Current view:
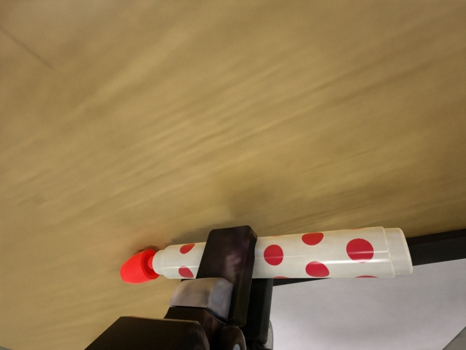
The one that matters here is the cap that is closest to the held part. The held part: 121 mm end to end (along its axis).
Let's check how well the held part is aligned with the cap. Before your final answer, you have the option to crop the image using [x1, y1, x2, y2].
[80, 190, 200, 310]
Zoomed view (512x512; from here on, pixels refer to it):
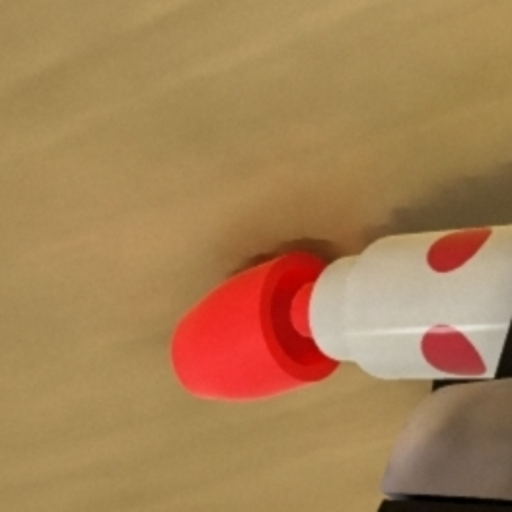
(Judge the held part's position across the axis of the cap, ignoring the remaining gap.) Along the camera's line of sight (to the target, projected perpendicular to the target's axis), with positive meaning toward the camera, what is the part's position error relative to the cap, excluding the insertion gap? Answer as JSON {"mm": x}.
{"mm": 4.6}
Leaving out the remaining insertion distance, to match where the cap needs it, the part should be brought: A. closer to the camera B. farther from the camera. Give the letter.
B
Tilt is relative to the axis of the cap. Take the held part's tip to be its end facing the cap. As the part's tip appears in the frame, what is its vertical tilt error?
Tip tilted up
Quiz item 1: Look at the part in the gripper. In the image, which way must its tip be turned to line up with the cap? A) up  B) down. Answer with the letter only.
B
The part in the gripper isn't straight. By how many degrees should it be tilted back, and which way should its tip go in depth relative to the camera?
8°, tip toward the camera
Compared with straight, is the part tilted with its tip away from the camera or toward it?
It's tilted with its tip away from the camera.
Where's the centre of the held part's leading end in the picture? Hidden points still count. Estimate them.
[304, 309]
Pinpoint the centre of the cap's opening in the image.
[306, 315]
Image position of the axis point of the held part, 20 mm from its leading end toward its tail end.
[420, 304]
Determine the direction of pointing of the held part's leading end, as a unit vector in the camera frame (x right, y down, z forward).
[-0.87, 0.20, 0.46]
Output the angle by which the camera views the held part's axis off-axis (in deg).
43
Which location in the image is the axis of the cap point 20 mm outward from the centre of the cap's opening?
[424, 273]
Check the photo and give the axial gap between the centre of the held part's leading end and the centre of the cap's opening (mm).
3.9
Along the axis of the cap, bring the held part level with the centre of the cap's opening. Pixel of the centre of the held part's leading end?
[282, 318]
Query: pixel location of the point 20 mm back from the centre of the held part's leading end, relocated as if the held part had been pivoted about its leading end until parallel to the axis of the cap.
[427, 265]
